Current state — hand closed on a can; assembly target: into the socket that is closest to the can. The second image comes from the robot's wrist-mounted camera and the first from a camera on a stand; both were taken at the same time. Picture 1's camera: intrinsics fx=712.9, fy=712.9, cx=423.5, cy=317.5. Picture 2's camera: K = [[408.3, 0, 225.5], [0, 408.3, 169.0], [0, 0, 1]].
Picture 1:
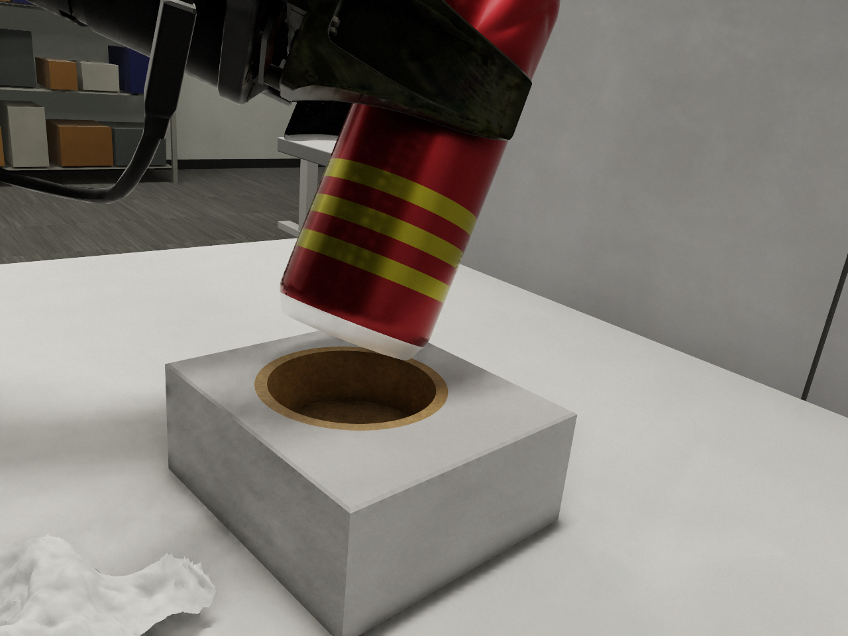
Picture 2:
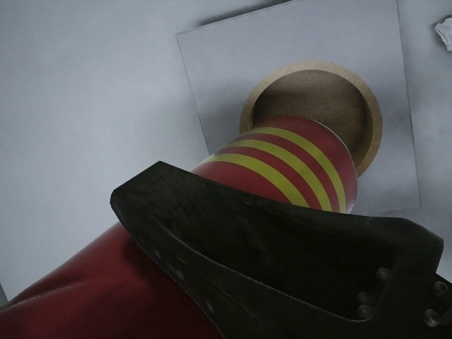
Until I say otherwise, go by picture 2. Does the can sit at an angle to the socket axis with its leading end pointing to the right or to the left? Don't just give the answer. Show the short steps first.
Leading end at (302, 166)
50 mm back along its center line: (246, 223)
If it were straight, that would be at (303, 216)
The difference has a component of 58.0 px to the left
At about 2.77 px/mm, that's 58.0 / 2.77 = 20.9 mm
Its back end leans asin(20.9 / 50) = 25° that way, so its leading end points to the right
Answer: right

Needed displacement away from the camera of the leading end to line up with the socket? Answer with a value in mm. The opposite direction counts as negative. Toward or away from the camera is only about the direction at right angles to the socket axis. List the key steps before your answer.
Picture 2: leading end at (302, 166), socket at (308, 132)
Picture 1: leading end at (345, 336), socket at (352, 383)
Let g be the gap along the axis, d the offset away from picture 2's camera, and s the offset to the right in picture 2
s ≈ -3.2 mm
In picture 2 it looks 15.8 mm out along the axis: 0.27 g + 0.96 d + 0.03 s = 15.8
In picture 1 it looks 16.6 mm out along the axis: 0.9 g + 0.37 d - 0.21 s = 16.6
Solving: g = 12.3 mm, d = 13.1 mm
Answer: -13.1

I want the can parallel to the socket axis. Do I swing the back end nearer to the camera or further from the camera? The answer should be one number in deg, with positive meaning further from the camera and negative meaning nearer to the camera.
-7

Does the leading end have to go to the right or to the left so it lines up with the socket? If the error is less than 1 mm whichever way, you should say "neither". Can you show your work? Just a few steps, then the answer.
Leading end at (302, 166), socket at (308, 132)
Gap along the axis ≈ 12.3 mm
Pushed straight in, it lands at (302, 158)
Its miss has a component of 6.8 px to the left
Scale that way ≈ 2.11 px/mm
Offset = 6.8 / 2.11 = 3.2 mm
Answer: right

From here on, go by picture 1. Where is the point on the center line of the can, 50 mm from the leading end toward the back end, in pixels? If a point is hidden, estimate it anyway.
(396, 207)

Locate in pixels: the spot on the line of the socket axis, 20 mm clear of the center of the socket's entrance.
(356, 329)

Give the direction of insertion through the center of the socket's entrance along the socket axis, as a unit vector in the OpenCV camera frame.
[-0.09, 0.94, 0.34]

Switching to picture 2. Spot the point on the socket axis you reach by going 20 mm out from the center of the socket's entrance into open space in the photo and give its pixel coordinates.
(309, 144)

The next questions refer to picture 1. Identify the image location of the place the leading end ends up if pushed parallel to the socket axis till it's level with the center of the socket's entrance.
(343, 367)

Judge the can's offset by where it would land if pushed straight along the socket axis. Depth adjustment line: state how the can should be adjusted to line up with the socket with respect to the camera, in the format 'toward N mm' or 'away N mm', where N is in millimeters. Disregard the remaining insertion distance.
toward 12.9 mm
